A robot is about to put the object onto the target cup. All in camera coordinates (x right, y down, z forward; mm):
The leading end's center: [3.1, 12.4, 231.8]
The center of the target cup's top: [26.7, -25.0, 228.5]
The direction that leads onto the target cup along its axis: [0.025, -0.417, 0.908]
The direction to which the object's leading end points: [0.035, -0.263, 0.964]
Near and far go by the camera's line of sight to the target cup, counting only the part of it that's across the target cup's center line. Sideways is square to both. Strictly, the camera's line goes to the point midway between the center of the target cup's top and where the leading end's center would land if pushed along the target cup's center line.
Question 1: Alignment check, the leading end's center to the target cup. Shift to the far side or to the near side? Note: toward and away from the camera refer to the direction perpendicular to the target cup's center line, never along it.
near side
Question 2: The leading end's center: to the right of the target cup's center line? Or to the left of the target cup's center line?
left
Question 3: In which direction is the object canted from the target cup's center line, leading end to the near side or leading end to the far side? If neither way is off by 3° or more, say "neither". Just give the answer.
far side
